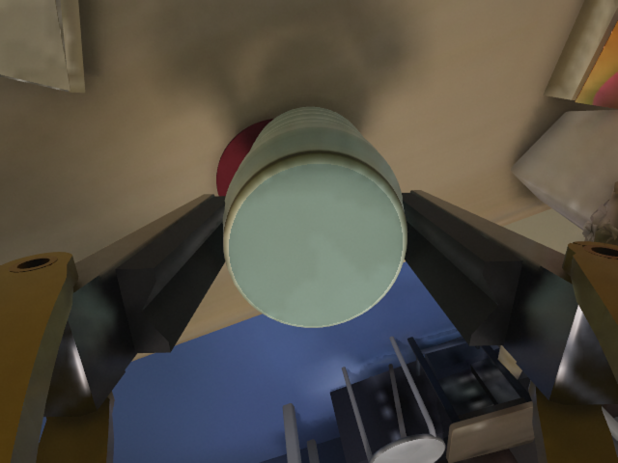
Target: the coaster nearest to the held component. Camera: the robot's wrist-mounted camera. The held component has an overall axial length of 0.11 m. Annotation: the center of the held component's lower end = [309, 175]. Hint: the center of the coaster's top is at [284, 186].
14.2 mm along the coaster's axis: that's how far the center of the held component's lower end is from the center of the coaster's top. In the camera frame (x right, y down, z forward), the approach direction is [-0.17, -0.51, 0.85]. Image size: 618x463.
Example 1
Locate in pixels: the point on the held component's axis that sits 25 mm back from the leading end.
[310, 185]
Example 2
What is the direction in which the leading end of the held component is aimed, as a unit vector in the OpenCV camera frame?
[-0.03, -0.39, 0.92]
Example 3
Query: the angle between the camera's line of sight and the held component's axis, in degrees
13
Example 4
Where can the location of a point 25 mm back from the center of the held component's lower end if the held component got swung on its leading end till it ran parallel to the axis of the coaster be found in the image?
[316, 190]
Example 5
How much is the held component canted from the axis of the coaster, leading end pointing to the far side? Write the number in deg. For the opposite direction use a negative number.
10
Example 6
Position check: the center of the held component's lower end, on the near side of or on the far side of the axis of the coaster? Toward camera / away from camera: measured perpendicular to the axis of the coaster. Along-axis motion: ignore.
near side
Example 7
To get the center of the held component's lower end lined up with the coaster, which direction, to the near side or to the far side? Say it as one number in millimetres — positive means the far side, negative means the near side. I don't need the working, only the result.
7
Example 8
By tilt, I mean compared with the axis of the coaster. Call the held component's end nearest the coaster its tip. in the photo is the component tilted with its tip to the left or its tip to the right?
right
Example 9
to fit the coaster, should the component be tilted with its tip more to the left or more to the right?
left
